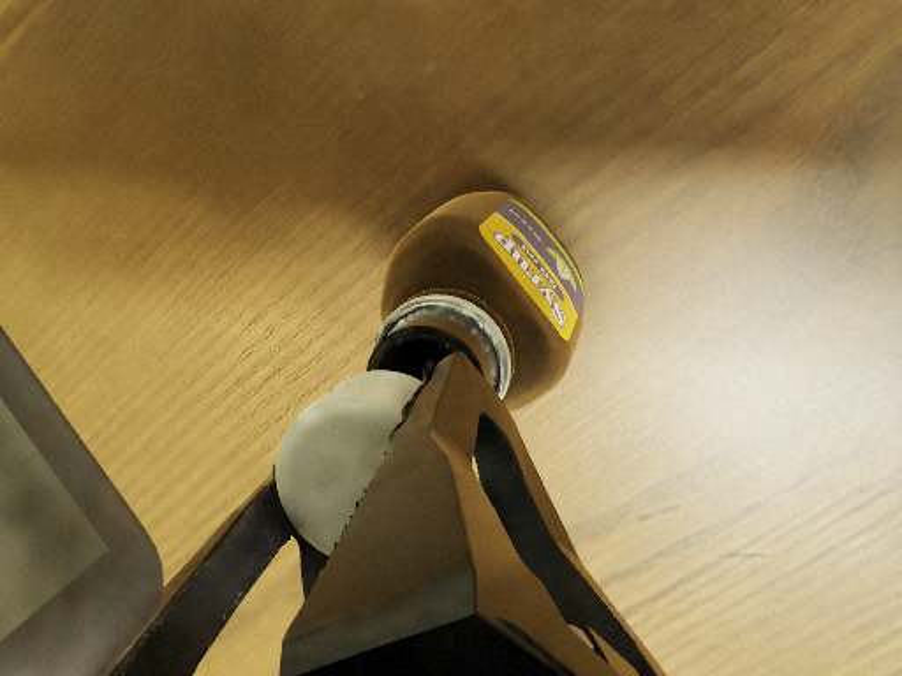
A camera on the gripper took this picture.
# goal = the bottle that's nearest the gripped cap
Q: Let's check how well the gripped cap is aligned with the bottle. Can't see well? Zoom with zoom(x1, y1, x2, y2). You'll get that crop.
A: zoom(280, 300, 570, 590)
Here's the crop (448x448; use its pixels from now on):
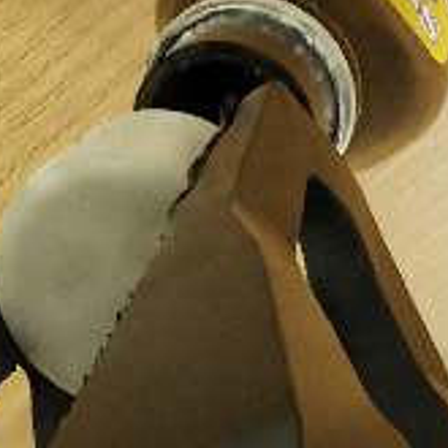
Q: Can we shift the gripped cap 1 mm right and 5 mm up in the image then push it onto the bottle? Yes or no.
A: No. Tilt the gripped cap's rear end 3 degrees right and 4 degrees down in the image, pivoting on its leading end. Then make that move, and push it straight on.
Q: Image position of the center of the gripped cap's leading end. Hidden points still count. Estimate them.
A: (168, 235)
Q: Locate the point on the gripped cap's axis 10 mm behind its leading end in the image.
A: (134, 267)
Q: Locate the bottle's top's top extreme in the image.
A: (221, 41)
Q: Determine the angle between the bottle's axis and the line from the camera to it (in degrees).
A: 26
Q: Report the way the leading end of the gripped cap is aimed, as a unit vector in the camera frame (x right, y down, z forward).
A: [0.29, -0.23, 0.93]
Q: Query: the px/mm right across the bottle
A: 7.7
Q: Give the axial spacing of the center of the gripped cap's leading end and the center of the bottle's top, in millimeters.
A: 20
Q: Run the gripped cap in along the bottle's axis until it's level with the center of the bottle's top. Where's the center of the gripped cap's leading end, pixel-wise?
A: (214, 168)
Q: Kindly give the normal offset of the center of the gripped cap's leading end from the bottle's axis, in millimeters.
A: 5
